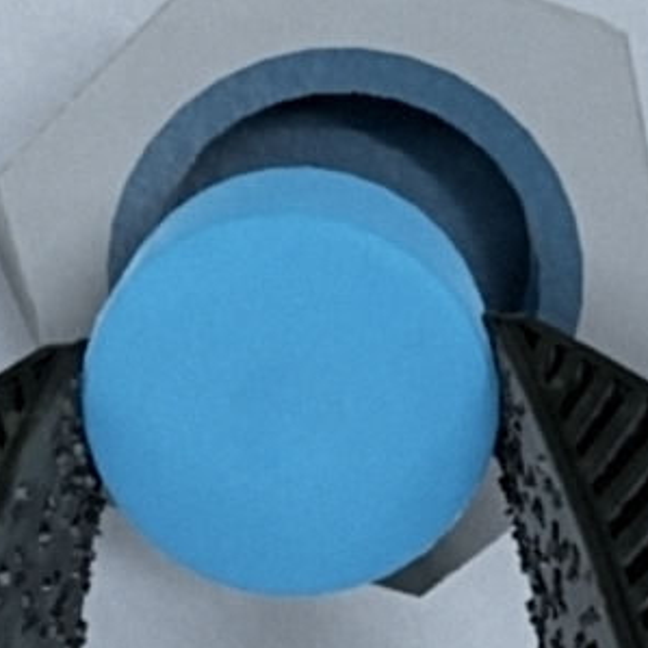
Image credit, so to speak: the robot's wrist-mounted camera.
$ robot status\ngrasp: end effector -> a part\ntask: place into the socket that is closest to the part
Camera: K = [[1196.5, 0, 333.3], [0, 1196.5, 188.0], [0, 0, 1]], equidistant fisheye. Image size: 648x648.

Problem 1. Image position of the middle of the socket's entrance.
(343, 288)
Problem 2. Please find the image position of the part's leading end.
(298, 355)
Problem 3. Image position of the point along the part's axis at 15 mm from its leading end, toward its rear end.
(287, 414)
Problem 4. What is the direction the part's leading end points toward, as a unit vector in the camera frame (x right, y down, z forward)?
[0.03, -0.16, 0.99]
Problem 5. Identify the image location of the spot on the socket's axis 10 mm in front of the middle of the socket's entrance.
(337, 322)
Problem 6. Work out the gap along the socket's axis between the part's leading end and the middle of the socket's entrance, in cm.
1.30 cm
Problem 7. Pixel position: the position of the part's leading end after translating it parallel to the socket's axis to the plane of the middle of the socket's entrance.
(309, 307)
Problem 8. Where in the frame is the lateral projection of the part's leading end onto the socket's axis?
(335, 334)
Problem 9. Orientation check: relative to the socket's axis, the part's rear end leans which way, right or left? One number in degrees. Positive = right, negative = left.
1
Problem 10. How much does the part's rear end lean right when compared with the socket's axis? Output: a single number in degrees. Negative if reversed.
1
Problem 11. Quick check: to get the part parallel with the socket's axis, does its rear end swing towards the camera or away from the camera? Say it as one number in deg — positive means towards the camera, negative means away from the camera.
-4
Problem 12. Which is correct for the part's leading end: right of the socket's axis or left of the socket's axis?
left
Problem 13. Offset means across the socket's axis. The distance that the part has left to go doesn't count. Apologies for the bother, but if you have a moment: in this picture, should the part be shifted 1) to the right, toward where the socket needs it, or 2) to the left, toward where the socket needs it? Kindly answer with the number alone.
1
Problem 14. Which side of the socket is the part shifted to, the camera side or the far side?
The far side, 2.7 mm.
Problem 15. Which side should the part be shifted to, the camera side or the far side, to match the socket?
The camera side, 2.7 mm.
